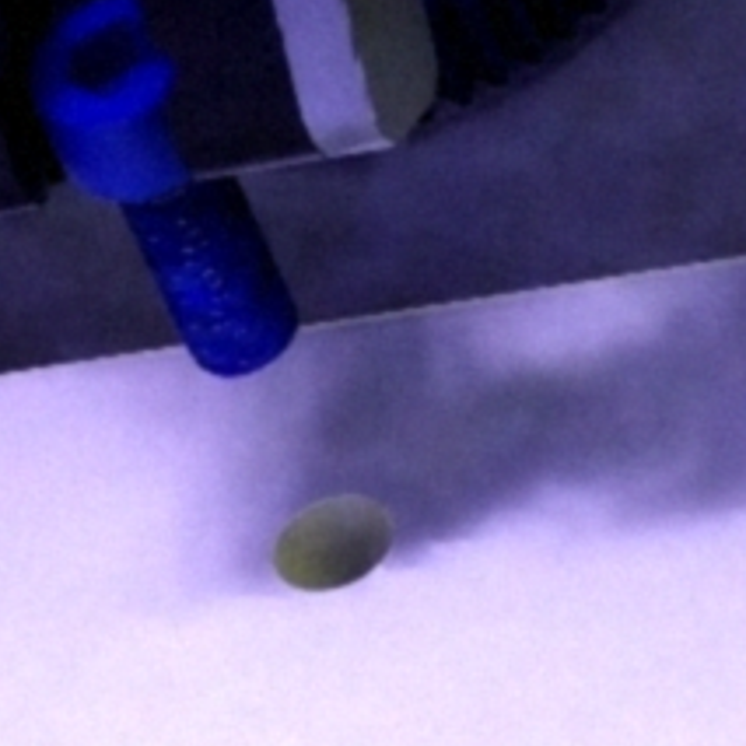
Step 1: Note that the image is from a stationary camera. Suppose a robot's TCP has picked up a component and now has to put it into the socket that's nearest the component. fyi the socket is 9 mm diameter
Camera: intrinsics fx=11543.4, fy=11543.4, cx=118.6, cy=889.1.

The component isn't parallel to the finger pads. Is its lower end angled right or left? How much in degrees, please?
Left, 0.8°
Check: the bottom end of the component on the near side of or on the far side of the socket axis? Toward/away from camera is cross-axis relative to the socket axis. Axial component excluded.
Near side
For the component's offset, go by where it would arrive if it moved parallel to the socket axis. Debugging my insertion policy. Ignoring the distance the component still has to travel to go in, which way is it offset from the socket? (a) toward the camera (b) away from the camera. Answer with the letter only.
a
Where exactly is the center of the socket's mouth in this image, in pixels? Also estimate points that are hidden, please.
[333, 542]
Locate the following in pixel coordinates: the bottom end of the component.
[244, 334]
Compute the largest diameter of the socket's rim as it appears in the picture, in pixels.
124 px
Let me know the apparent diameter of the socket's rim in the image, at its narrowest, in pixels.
85 px
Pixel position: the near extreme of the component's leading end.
[261, 370]
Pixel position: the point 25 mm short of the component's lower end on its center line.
[126, 91]
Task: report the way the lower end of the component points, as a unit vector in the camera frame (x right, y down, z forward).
[0.33, 0.63, 0.70]
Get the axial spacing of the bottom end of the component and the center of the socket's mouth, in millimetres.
25 mm
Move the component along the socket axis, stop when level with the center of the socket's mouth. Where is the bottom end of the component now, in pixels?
[353, 567]
